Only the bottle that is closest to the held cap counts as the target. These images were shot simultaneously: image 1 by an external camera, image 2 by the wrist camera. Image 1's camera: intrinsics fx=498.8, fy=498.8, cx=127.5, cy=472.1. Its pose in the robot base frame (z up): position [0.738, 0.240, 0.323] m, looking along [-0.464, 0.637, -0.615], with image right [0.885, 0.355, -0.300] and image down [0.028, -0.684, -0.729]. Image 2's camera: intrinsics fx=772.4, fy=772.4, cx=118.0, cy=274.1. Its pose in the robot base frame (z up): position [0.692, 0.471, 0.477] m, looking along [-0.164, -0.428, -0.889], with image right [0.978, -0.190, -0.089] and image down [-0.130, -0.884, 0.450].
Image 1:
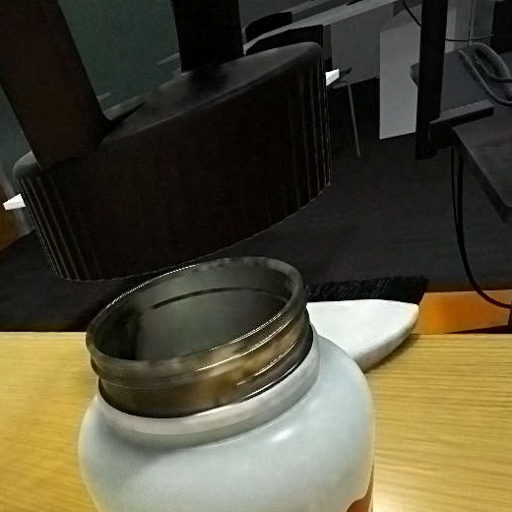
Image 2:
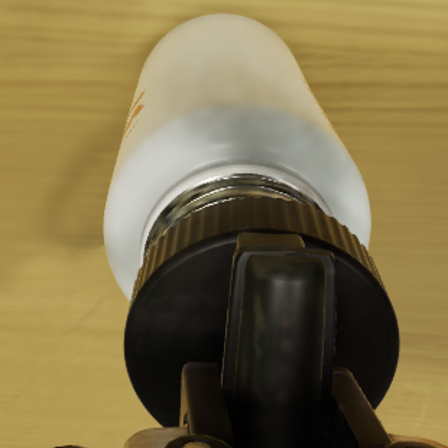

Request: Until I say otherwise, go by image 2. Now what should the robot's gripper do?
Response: Move the held cap 3 mm left and 3 mm away from the camera. Then slide it straight on.
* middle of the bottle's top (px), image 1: x=187, y=303
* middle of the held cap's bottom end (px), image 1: x=181, y=217
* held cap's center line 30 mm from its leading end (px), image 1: x=145, y=66
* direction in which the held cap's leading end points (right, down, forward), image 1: [0.32, 0.73, 0.60]
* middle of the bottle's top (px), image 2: x=242, y=286
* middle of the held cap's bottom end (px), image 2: x=254, y=311
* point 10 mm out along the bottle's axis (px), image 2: x=244, y=302
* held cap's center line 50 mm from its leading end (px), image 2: x=265, y=424
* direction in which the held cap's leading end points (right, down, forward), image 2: [0.11, -0.45, 0.89]
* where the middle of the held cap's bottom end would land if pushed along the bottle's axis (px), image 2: x=249, y=277
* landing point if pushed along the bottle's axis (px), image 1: x=199, y=297
